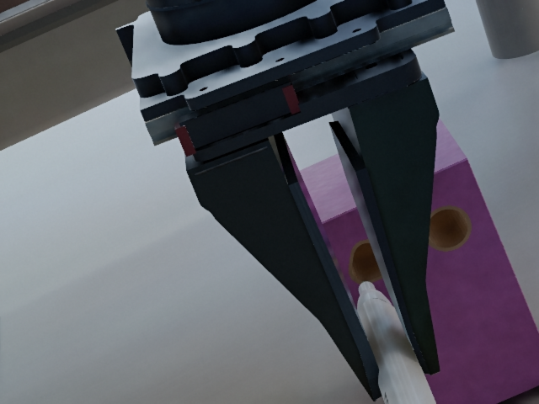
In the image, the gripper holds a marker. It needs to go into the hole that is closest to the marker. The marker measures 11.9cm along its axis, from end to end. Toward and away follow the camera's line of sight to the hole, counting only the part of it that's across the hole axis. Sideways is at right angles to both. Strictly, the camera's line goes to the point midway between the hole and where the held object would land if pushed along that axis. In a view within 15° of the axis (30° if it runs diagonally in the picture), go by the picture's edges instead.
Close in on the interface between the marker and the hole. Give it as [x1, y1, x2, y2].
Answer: [280, 220, 450, 390]
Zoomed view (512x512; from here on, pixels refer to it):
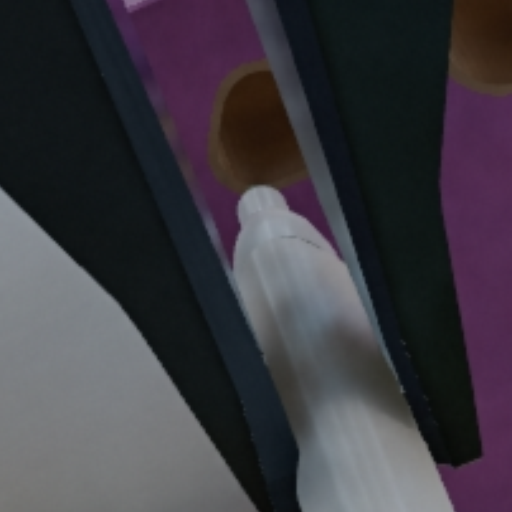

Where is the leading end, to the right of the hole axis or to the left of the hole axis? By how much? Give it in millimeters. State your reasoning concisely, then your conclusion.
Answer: Leading end at [254, 189], hole at [273, 128]
Gap along the axis ≈ 13.7 mm
Pushed straight in, it lands at [234, 136]
Its miss has a component of 38.9 px to the left
Scale that way ≈ 9.52 px/mm
Offset = 38.9 / 9.52 = 4.1 mm
Answer: left, 4.1 mm

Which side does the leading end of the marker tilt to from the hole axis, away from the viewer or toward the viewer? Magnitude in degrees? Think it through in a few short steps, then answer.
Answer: Leading end at [254, 189]
50 mm back along its center line: [337, 410]
If it were straight, that would be at [336, 412]
The difference has a component of 2.0 px toward the viewer
At about 9.75 px/mm, that's 2.0 / 9.75 = 0.2 mm
Its rear end leans asin(0.2 / 50) = 0° that way
Answer: 0 deg
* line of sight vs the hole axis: 25 deg
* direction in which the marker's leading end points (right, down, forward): [-0.09, -0.35, 0.93]
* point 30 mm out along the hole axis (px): [320, 248]
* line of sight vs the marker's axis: 25 deg
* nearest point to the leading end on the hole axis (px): [294, 181]
